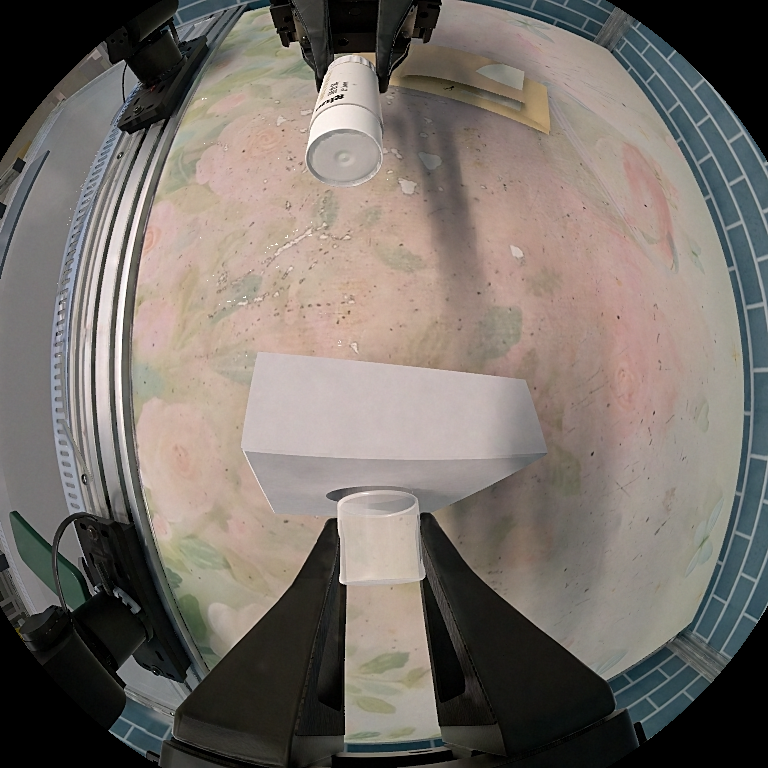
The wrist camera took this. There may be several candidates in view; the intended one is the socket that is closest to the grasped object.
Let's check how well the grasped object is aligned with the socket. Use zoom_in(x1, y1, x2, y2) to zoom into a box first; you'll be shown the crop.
zoom_in(280, 420, 480, 620)
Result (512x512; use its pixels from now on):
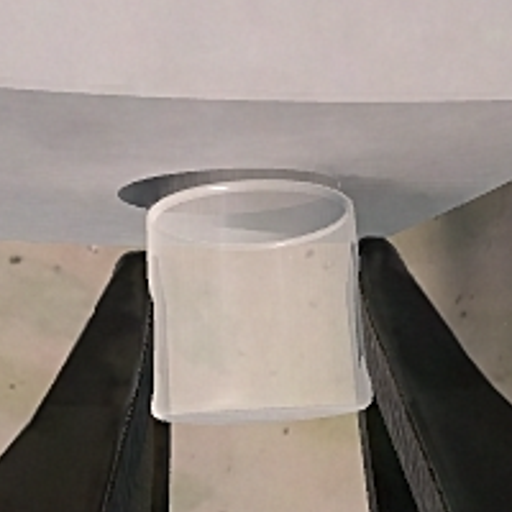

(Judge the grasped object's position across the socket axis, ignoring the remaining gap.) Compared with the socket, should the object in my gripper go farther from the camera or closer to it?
It should go farther from the camera.

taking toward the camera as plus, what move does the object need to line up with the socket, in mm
-2.5 mm

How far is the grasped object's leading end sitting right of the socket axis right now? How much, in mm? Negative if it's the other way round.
+2.6

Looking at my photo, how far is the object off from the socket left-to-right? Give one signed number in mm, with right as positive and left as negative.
+2.6 mm

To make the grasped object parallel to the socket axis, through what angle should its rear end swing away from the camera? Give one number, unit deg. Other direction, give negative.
+8.7

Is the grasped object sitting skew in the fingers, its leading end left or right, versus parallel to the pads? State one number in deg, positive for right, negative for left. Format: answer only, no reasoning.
-0.1

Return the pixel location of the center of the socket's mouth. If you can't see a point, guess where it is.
(228, 194)

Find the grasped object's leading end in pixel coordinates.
(250, 215)

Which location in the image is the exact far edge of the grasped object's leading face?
(251, 244)

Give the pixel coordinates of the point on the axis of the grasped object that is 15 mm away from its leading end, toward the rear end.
(257, 332)

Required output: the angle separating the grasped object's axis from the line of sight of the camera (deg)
71.2

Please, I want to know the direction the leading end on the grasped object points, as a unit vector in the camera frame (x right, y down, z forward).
[-0.06, -0.75, 0.66]

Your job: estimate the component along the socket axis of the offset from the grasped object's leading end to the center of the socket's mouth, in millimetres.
3.5

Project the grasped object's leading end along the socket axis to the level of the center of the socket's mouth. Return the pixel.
(248, 189)

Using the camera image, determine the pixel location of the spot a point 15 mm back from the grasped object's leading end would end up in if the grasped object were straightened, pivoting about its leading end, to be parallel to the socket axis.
(257, 333)

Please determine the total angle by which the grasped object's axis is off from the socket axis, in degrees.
8.7
